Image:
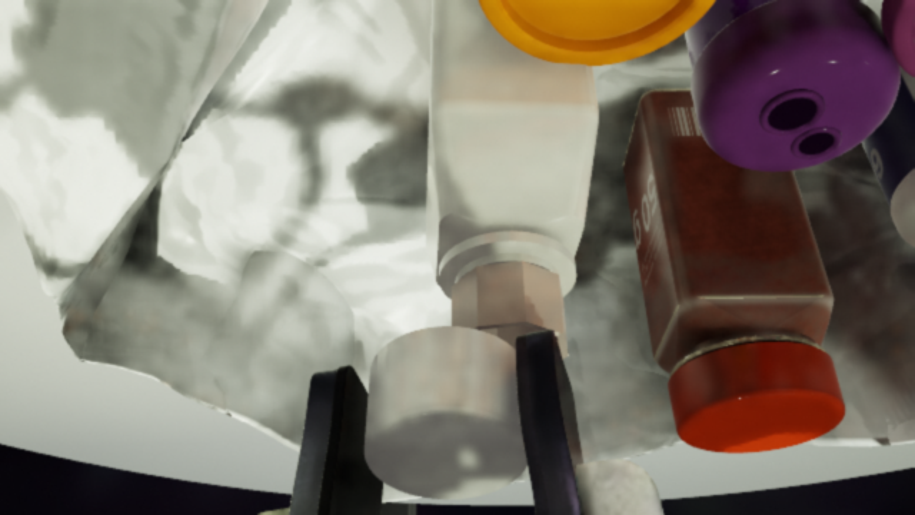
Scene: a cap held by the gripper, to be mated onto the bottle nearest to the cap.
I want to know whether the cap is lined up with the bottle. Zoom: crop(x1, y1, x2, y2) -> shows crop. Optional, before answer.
crop(190, 85, 620, 515)
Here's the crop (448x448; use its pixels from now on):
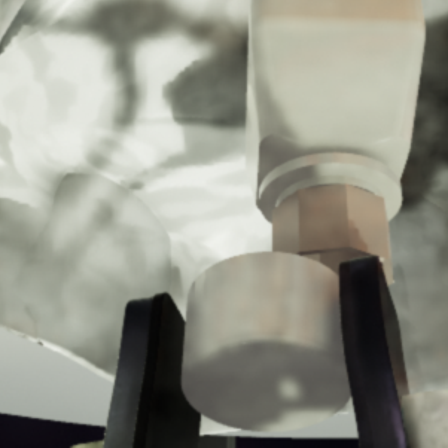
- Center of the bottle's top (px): [333, 277]
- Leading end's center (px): [268, 305]
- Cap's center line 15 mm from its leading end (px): [268, 375]
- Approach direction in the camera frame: [0.00, -0.83, 0.55]
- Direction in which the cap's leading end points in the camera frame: [0.00, -0.69, 0.72]
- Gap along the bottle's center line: 9.4 mm
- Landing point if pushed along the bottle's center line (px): [268, 260]
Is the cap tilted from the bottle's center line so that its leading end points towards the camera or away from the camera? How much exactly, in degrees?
Away, 12.3°
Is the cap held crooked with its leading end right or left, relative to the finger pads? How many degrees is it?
Left, 0.1°
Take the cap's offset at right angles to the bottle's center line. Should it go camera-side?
No.
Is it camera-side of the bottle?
Yes.
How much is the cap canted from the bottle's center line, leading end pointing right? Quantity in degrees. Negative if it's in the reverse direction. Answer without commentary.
-0.3
